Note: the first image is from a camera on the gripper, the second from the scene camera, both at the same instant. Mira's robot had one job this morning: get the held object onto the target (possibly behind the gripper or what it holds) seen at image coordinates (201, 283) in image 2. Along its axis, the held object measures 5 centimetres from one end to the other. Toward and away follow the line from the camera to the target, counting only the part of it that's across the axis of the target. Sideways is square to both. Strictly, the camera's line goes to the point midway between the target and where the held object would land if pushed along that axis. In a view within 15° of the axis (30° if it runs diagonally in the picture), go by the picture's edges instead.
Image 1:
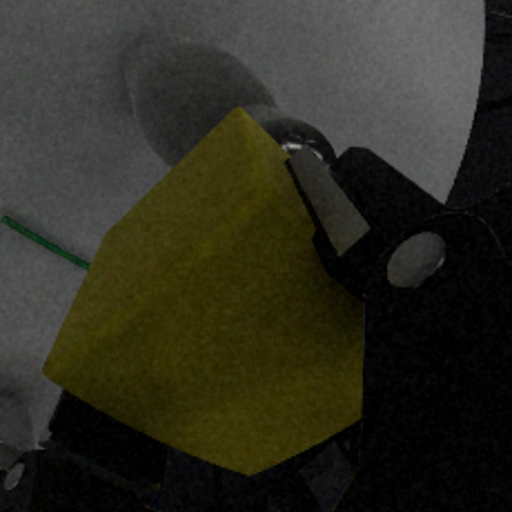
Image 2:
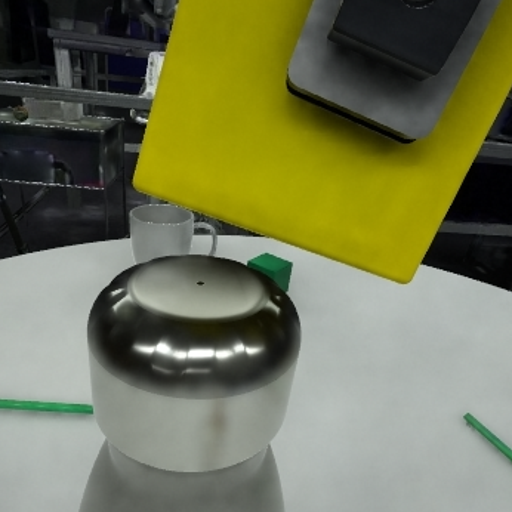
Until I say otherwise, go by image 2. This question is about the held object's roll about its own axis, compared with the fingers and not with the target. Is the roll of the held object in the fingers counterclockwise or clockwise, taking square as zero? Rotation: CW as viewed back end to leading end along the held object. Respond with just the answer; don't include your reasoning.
Counterclockwise

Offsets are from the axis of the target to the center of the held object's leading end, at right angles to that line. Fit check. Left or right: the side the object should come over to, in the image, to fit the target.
Left

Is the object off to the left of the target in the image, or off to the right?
It's off to the right.

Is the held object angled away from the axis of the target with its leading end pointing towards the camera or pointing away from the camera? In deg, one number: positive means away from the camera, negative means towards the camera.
-8

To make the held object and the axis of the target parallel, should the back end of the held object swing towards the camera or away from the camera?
Towards

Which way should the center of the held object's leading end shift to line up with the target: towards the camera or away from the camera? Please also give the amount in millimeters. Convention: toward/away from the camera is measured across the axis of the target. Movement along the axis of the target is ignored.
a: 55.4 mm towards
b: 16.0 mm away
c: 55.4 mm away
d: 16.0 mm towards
d

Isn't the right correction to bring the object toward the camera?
Yes
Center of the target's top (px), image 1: (290, 197)
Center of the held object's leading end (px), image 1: (236, 235)
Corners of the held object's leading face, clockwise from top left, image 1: (104, 233), (237, 102), (363, 226), (235, 331)
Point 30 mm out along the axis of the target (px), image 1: (345, 249)
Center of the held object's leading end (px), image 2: (268, 216)
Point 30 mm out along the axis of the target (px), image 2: (212, 120)
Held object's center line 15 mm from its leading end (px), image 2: (293, 148)
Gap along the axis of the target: 10.1 mm
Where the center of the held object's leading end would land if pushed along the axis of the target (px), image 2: (262, 257)
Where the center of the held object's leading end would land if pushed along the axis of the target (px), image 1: (224, 217)
